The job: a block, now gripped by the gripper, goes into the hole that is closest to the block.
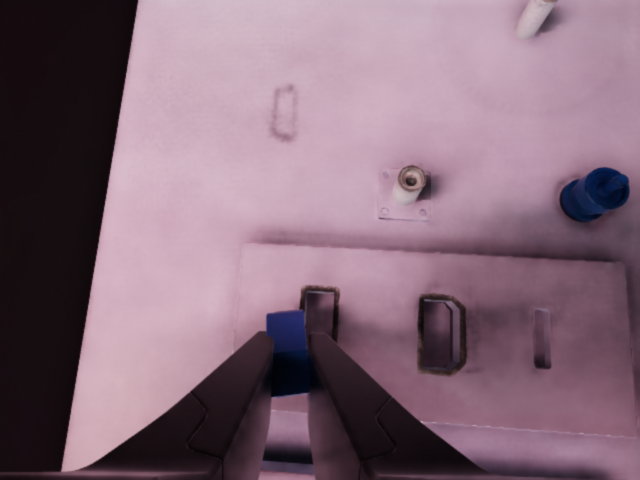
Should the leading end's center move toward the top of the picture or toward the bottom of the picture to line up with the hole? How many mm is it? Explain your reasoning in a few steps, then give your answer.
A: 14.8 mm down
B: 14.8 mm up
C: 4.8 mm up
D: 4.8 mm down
Leading end at (289, 343), hole at (318, 325)
Gap along the axis ≈ 8.3 mm
Pushed straight in, it lands at (291, 342)
Its miss has a component of 16.5 px toward the bottom of the picture
Scale that way ≈ 3.42 px/mm
Offset = 16.5 / 3.42 = 4.8 mm
So: C

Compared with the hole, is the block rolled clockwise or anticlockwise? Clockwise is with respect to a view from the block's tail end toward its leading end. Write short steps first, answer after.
Across its leading end, its midline runs from (277, 344) to (300, 341)
Matched to the hole, that would run from (277, 342) to (300, 343)
So it's rolled about 9° anticlockwise
So: anticlockwise

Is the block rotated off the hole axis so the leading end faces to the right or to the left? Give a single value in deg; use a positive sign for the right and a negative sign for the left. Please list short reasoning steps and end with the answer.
Leading end at (289, 343)
20 mm back along its center line: (288, 364)
If it were straight, that would be at (280, 345)
The difference has a component of 8.7 px to the right
At about 4.25 px/mm, that's 8.7 / 4.25 = 2.0 mm
Its tail end leans asin(2.0 / 20) = 6° that way, so its leading end points to the left
So: -6

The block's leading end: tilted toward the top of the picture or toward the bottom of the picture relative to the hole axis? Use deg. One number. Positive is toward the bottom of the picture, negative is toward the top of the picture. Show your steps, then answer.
Leading end at (289, 343)
20 mm back along its center line: (288, 364)
If it were straight, that would be at (280, 345)
The difference has a component of 19.2 px toward the bottom of the picture
At about 4.4 px/mm, that's 19.2 / 4.4 = 4.4 mm
Its tail end leans asin(4.4 / 20) = 13° that way, so its leading end points toward the top of the picture
So: -13

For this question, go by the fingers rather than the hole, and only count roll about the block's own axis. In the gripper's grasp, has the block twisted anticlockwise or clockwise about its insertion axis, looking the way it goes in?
Anticlockwise

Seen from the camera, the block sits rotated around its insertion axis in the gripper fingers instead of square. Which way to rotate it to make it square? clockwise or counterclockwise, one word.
clockwise
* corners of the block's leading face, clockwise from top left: (274, 311), (297, 309), (303, 373), (280, 376)
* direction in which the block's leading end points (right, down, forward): [-0.07, -0.02, 1.00]
